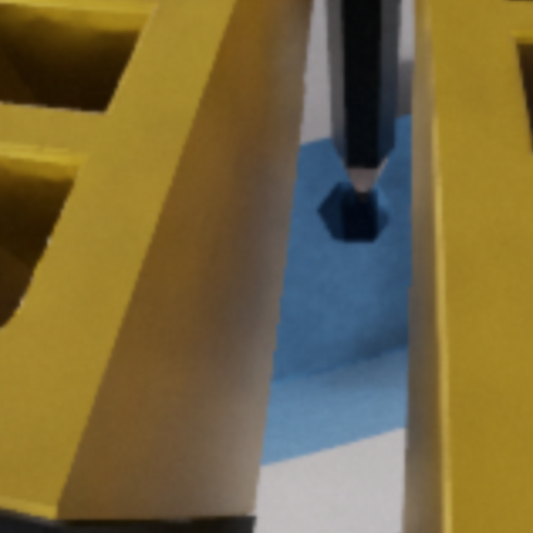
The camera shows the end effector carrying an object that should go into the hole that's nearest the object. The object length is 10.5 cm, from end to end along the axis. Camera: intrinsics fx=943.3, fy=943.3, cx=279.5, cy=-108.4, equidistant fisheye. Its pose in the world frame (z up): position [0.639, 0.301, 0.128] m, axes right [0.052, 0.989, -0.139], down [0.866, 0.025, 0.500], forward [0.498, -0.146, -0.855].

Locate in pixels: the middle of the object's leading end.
x=363, y=199

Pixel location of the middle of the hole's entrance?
x=356, y=211

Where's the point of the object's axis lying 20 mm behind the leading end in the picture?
x=363, y=111

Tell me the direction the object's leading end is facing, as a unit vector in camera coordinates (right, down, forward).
[0.07, 0.75, 0.66]

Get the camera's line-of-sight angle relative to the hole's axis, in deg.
25.7

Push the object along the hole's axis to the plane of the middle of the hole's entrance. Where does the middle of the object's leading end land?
x=363, y=208

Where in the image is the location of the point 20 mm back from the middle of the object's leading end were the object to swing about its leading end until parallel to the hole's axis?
x=360, y=120

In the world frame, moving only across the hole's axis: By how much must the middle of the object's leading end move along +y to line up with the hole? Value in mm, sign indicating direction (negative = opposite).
-0.9

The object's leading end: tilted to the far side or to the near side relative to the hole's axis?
near side

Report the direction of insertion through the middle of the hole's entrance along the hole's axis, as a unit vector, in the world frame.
[0.97, 0.00, -0.26]

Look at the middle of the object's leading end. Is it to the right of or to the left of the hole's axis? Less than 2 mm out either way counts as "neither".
neither

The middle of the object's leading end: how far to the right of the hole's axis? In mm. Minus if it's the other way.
1.0

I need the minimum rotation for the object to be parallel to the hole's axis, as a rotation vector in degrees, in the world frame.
[0, 4, 1]

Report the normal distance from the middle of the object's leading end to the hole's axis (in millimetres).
1.1
